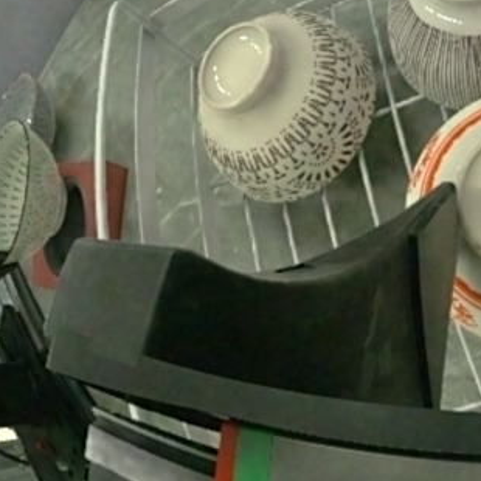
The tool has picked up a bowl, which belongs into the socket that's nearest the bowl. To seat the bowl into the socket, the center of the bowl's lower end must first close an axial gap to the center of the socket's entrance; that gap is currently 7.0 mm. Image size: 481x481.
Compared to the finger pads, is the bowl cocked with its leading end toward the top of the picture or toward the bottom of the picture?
Down
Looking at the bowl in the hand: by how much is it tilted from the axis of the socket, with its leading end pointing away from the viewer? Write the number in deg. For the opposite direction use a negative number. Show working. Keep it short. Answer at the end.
If it were straight, the bowl would be seen about 60° from end-on
It's seen about 60° from end-on
Its rear end leans 60 - 60 = 0°
=> 0
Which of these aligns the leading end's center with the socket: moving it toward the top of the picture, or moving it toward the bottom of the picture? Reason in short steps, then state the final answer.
Leading end at (53, 205), socket at (62, 226)
Gap along the axis ≈ 7.0 mm
Pushed straight in, it lands at (58, 207)
Its miss has a component of 17.6 px toward the top of the picture
Scale that way ≈ 1.15 px/mm
Offset = 17.6 / 1.15 = 15.3 mm
=> Down
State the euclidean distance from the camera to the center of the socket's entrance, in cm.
49.1 cm
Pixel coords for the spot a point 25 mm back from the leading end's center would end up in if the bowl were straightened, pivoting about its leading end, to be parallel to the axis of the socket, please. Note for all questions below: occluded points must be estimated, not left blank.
(32, 199)
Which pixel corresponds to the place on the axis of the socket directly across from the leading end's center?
(57, 224)
